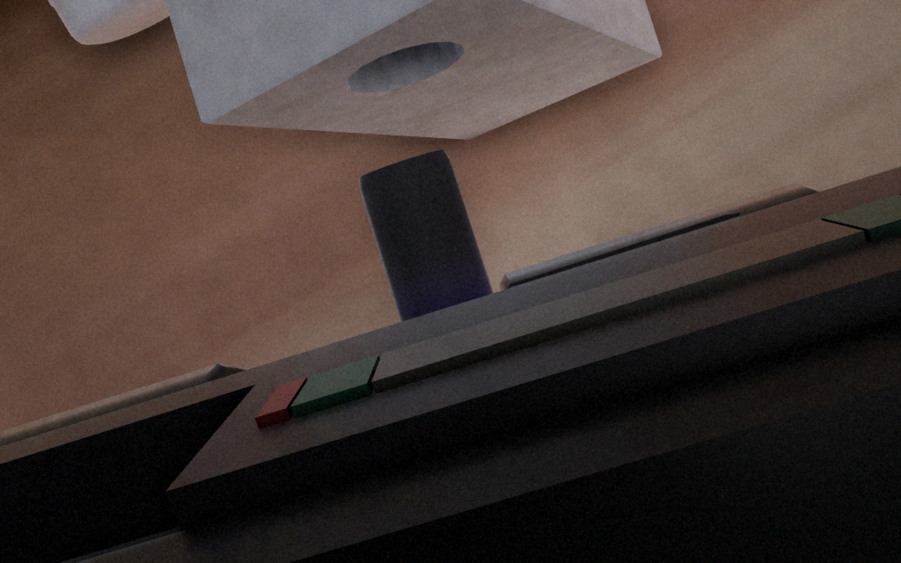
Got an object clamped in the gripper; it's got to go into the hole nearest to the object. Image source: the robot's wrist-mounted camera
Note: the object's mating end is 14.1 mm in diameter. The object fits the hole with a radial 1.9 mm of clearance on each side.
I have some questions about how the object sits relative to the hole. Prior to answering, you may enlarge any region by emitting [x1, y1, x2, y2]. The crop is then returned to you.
[140, 0, 560, 420]
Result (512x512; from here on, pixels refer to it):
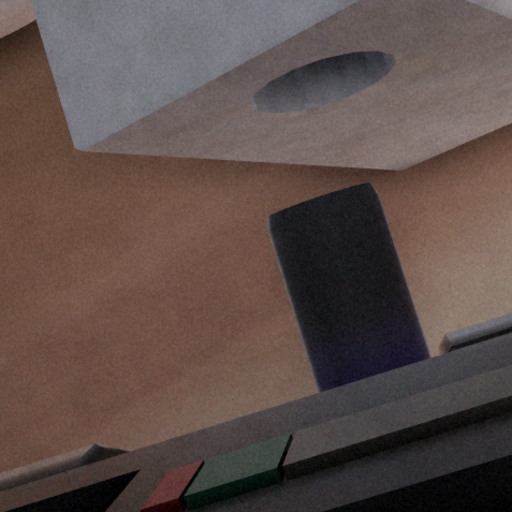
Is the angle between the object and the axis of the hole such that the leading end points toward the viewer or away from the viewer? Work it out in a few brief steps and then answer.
If it were straight, the object would be seen about 79° from end-on
It's seen about 86° from end-on
Its back end leans 86 - 79 = 7° away from the viewer, so its leading end points toward the viewer
Final answer: Toward
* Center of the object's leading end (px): (319, 200)
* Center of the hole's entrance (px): (323, 83)
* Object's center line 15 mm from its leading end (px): (359, 319)
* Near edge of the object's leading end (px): (317, 196)
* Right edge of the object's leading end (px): (374, 181)
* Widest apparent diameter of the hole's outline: 151 px
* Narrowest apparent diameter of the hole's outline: 44 px
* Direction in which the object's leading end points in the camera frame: [-0.32, -0.95, -0.08]
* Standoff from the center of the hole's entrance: 13.3 mm
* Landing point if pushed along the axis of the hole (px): (286, 94)
